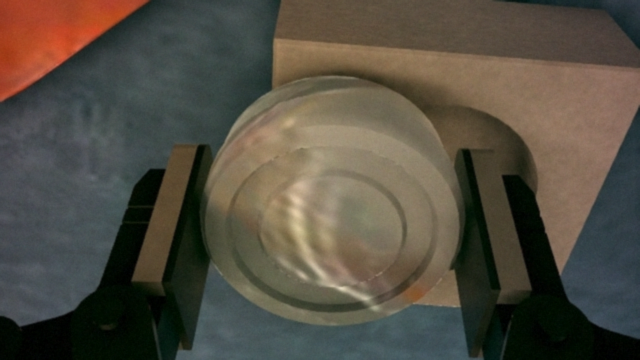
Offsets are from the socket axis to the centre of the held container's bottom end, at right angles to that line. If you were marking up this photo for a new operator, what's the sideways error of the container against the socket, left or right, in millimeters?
Left, 20.9 mm

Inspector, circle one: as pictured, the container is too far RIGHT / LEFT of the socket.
Left

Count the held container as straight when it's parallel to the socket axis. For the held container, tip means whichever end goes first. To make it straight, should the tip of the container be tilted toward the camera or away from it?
The tip should be tilted 5° toward the camera.

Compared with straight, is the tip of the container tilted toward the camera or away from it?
The tip is tilted 5° away from the camera.

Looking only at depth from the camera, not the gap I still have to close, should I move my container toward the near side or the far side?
Toward the far side.

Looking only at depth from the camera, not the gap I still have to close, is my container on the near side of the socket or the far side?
It's on the near side.

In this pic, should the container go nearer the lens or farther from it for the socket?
Farther
